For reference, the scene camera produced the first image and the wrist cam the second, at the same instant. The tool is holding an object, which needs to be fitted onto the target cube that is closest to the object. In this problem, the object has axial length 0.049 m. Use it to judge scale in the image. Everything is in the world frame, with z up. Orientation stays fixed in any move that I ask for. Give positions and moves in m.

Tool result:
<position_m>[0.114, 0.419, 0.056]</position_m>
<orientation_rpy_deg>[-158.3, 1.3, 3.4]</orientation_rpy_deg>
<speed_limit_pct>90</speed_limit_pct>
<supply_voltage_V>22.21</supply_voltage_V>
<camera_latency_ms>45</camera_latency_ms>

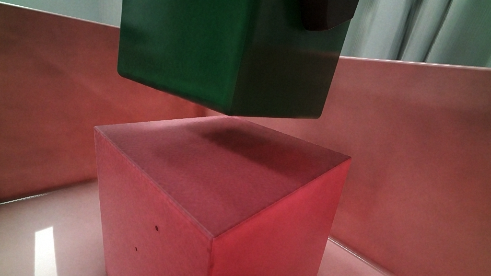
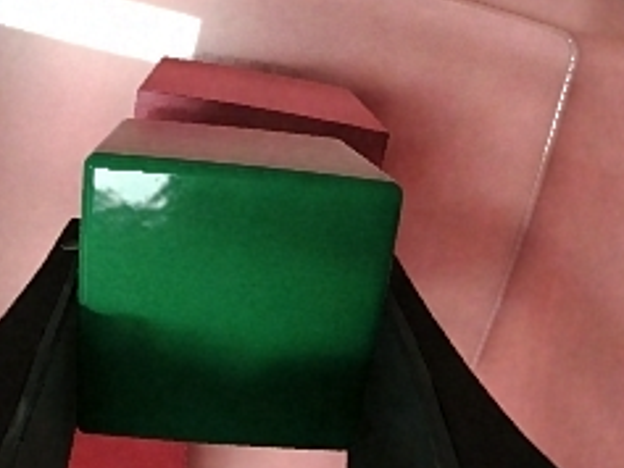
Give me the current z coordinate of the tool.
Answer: 0.056 m
